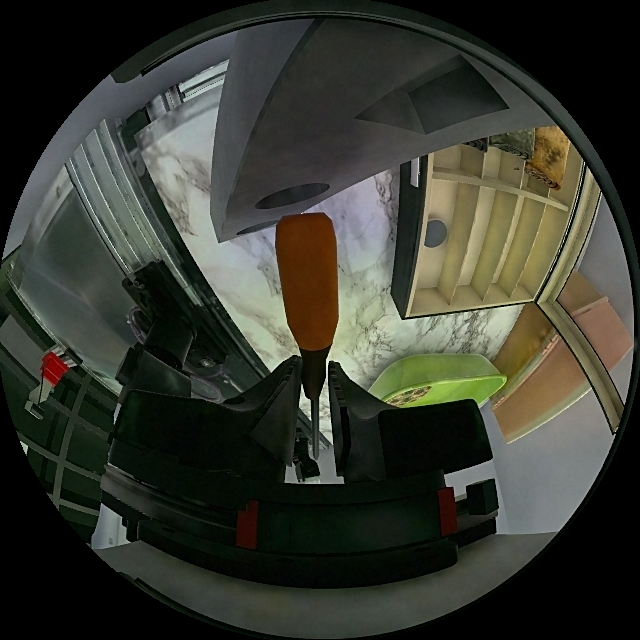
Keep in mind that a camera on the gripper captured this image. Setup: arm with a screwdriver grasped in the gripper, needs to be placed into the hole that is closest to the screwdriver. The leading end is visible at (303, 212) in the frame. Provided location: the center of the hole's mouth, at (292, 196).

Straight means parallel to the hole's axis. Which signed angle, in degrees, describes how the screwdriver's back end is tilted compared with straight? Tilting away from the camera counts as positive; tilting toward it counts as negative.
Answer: +8°

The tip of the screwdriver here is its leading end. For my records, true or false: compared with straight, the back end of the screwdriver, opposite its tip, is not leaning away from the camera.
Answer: False

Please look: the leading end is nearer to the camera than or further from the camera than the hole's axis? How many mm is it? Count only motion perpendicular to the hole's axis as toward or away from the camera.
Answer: Further, 8 mm

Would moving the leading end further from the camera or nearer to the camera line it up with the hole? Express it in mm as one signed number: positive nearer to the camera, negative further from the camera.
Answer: 8

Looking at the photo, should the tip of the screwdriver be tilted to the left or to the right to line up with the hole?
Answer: To the left.

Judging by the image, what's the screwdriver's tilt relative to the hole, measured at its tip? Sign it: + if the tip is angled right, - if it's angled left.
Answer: 12°
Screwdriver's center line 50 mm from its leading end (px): (309, 315)
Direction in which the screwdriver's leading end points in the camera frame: [-0.04, -0.89, -0.46]
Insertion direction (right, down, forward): [-0.26, -0.90, -0.34]
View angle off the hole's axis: 78°
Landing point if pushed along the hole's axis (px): (299, 198)
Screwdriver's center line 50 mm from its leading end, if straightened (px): (332, 316)
